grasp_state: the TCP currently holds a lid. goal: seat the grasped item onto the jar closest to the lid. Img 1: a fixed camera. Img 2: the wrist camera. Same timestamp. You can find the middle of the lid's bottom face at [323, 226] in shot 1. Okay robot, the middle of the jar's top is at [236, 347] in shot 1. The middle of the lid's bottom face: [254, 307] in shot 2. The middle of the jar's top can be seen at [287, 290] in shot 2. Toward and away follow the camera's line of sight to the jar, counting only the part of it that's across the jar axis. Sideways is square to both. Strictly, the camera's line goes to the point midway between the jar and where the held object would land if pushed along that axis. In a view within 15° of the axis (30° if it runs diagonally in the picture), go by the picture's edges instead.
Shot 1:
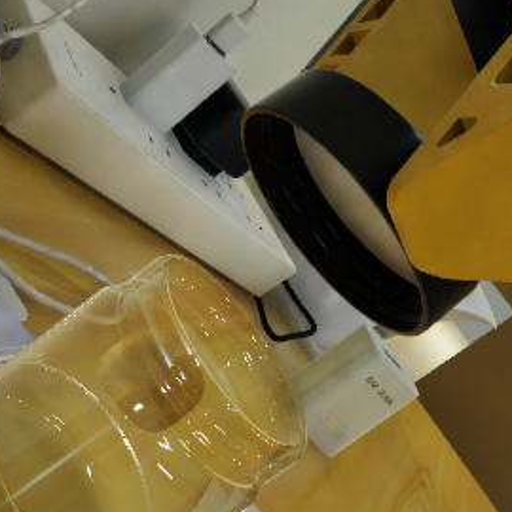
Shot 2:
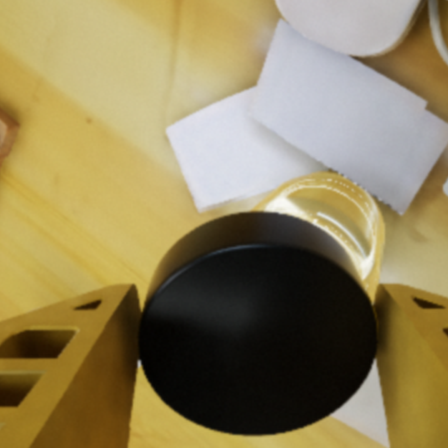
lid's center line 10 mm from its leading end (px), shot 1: [365, 194]
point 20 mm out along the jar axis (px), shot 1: [320, 286]
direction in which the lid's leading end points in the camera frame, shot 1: [-0.79, 0.56, -0.23]
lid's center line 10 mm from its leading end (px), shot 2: [257, 338]
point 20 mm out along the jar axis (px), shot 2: [266, 326]
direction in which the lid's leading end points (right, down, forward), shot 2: [-0.02, -0.40, 0.92]
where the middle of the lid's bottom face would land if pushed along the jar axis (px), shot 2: [286, 260]
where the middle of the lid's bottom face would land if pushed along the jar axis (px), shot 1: [204, 315]
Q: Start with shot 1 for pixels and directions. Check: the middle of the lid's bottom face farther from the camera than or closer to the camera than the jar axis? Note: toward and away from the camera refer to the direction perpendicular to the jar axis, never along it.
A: closer
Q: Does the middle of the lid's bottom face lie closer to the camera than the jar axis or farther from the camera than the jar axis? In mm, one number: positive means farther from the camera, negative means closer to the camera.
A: -4
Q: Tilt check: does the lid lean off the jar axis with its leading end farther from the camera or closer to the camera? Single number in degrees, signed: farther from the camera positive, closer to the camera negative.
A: -23.7
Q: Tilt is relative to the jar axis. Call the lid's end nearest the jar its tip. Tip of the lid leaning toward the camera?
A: Yes
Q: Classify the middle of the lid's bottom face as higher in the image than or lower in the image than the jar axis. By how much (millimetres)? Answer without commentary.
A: higher, 8 mm
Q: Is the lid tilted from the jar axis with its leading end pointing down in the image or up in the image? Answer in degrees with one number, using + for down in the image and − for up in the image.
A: 1.1
